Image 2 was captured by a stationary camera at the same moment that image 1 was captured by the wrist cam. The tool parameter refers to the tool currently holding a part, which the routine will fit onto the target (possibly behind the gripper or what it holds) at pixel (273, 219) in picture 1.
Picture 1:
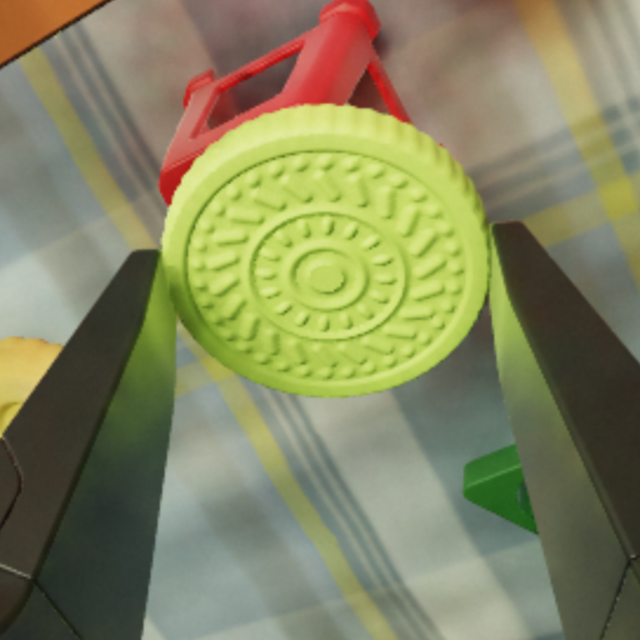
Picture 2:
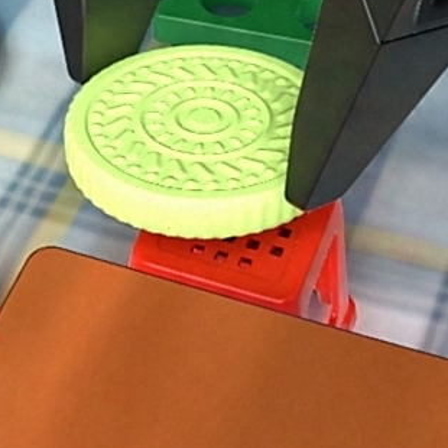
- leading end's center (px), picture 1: (326, 247)
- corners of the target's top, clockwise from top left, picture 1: (145, 175), (310, 91), (404, 263), (241, 329)
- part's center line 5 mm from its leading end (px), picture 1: (326, 268)
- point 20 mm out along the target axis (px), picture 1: (242, 281)
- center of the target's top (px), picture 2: (237, 217)
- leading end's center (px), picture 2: (203, 154)
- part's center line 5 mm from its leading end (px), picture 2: (203, 129)
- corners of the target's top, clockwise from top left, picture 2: (185, 134), (346, 177), (295, 309), (123, 259)
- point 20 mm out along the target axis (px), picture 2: (241, 133)
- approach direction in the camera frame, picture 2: [-0.01, 0.64, 0.77]
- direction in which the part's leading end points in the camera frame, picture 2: [-0.02, 0.78, 0.62]
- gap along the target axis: 7.5 mm
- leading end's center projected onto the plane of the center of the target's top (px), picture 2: (202, 184)
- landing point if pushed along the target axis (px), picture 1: (334, 225)

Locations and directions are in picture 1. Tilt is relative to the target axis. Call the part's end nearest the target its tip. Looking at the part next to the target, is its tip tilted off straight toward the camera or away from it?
Its tip is tilted off toward the camera.

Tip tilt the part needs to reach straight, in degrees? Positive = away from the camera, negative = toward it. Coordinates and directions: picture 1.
+5°

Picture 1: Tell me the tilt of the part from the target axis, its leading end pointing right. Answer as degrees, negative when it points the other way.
-11

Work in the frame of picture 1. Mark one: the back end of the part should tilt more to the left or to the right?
left

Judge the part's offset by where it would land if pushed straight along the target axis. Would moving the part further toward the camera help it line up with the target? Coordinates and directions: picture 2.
Yes

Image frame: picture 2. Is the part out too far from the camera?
Yes

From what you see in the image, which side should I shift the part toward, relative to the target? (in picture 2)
The right
